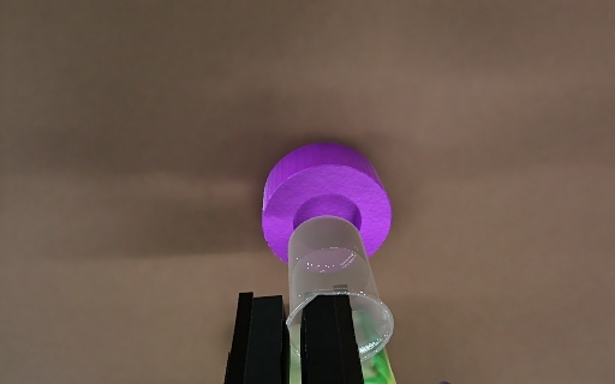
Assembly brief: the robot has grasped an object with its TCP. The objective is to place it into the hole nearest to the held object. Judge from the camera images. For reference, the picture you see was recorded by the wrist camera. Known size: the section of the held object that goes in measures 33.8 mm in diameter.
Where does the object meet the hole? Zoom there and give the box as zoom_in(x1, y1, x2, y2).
zoom_in(240, 160, 420, 340)
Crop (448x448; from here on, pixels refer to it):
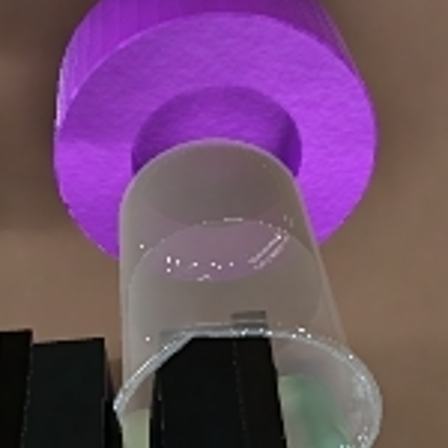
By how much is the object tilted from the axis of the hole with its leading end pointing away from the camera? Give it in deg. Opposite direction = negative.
-0.4
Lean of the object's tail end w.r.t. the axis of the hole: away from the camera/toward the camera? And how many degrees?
0.4 degrees away
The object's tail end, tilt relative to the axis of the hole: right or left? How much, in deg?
0.1 degrees right
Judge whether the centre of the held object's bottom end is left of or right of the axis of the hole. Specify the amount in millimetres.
2.9 mm left
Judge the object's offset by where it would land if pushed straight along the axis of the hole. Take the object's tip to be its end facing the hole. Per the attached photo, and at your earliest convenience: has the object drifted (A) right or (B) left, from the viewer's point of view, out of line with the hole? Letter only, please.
B
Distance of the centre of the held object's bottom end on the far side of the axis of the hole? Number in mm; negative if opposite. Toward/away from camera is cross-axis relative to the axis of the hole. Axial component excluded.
-2.4
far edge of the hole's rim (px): (228, 226)
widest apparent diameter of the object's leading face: 173 px
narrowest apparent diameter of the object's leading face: 137 px
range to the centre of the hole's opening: 19.5 cm
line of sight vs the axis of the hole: 35.1 degrees
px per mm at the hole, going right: 5.0
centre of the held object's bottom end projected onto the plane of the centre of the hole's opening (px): (201, 152)
